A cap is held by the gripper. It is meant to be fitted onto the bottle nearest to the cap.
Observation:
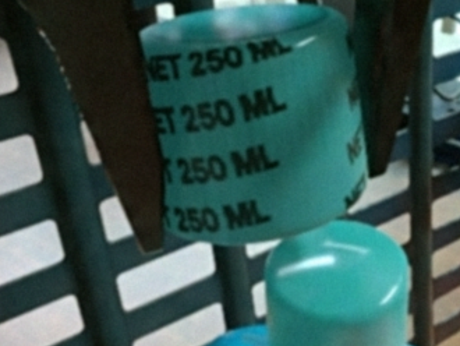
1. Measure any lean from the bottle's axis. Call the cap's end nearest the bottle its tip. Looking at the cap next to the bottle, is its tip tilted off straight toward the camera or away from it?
Its tip is tilted off toward the camera.
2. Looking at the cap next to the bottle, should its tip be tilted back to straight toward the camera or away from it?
Its tip should be tilted back away from the camera.
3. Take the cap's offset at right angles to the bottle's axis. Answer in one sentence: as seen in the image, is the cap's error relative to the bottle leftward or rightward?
Its error is leftward.
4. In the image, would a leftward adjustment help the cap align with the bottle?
No
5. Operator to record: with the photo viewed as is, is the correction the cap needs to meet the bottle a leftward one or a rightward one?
Rightward
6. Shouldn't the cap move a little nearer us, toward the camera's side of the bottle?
Yes
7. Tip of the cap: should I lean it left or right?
Left.
